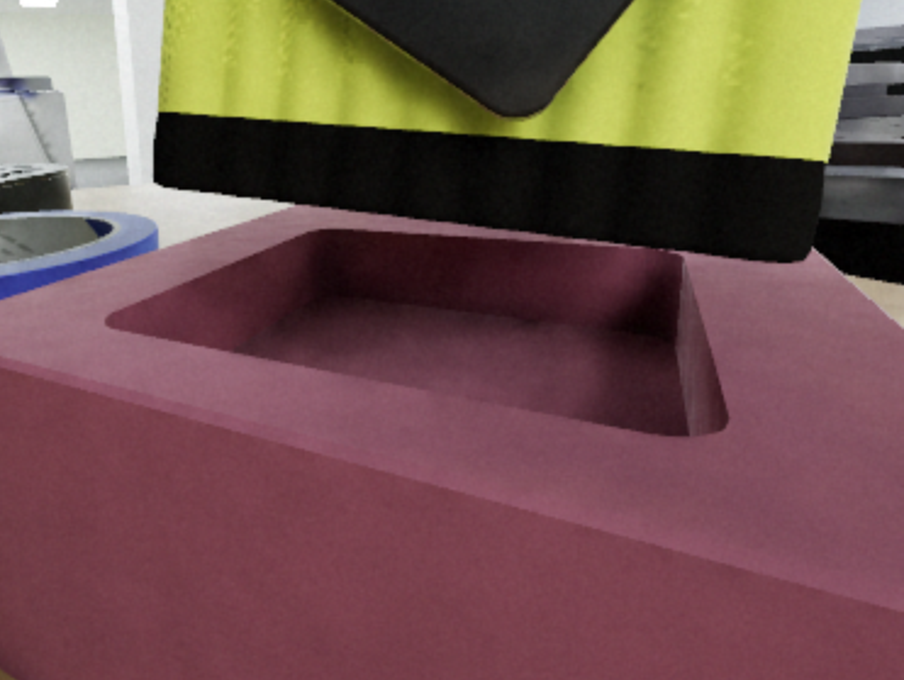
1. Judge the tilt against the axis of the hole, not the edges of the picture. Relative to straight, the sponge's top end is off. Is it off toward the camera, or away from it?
away
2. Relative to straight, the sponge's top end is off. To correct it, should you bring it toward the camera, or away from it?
toward
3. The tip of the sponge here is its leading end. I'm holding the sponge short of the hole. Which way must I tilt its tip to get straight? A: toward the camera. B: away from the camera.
B
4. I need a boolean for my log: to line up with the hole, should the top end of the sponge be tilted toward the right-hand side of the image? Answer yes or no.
no
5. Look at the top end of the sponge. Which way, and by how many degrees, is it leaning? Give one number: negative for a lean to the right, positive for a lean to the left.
-7°
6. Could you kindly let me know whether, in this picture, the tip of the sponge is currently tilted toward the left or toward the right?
The tip is tilted toward the left.
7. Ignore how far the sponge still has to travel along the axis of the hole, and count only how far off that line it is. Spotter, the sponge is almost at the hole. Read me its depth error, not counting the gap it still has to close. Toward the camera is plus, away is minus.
+2.4 mm
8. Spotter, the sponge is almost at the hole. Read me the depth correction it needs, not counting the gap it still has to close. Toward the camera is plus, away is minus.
-2.4 mm
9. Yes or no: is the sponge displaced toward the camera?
Yes
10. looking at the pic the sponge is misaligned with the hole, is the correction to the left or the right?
to the left
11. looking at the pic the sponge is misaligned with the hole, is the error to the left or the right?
to the right
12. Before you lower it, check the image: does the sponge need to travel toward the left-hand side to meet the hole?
Yes
